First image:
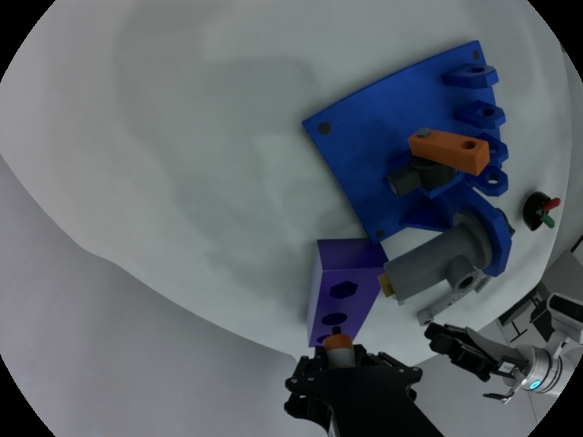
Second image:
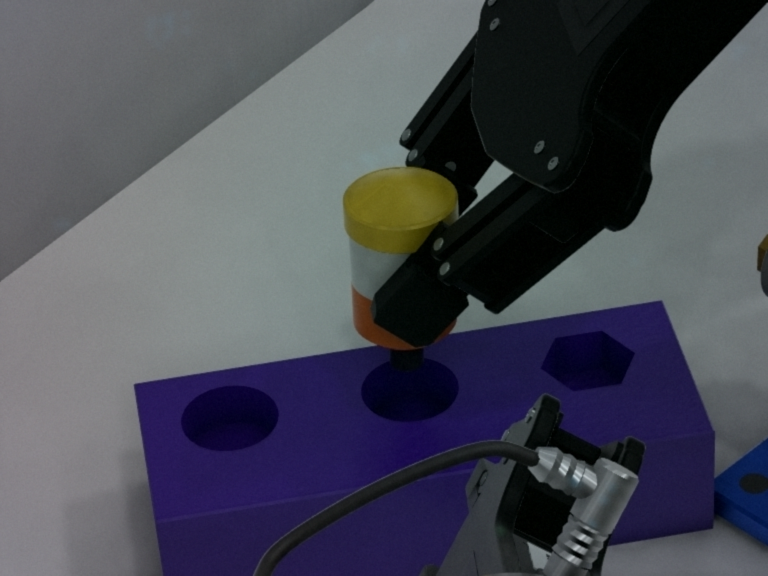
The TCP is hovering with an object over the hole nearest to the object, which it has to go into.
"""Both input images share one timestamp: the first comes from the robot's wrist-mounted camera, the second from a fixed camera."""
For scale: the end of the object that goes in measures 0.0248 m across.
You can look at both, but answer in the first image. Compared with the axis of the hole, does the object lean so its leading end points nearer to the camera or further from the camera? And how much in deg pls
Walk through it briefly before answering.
If it were straight, the object would be seen about 64° from end-on
It's seen about 62° from end-on
Its tail end leans 64 - 62 = 2° nearer to the camera, so its leading end points further from the camera
=> 2 degrees further

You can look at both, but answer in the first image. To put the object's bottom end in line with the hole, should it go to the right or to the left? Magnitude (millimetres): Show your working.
Leading end at (336, 327), hole at (334, 319)
Gap along the axis ≈ 9.4 mm
Pushed straight in, it lands at (334, 319)
Its miss has a component of 0.2 px to the right
Scale that way ≈ 1.03 px/mm
Offset = 0.2 / 1.03 = 0.2 mm
=> 0.2 mm left

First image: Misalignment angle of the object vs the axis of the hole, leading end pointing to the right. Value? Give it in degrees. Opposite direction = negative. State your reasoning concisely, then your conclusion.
Leading end at (336, 327)
30 mm back along its center line: (338, 356)
If it were straight, that would be at (340, 356)
The difference has a component of 2.0 px to the left
At about 1.15 px/mm, that's 2.0 / 1.15 = 1.7 mm
Its tail end leans asin(1.7 / 30) = 3° that way, so its leading end points to the right
=> 3
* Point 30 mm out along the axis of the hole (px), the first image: (339, 347)
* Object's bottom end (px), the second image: (406, 363)
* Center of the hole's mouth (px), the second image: (409, 389)
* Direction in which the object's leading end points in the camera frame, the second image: [0.04, 0.82, 0.57]
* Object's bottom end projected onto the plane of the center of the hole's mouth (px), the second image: (408, 389)
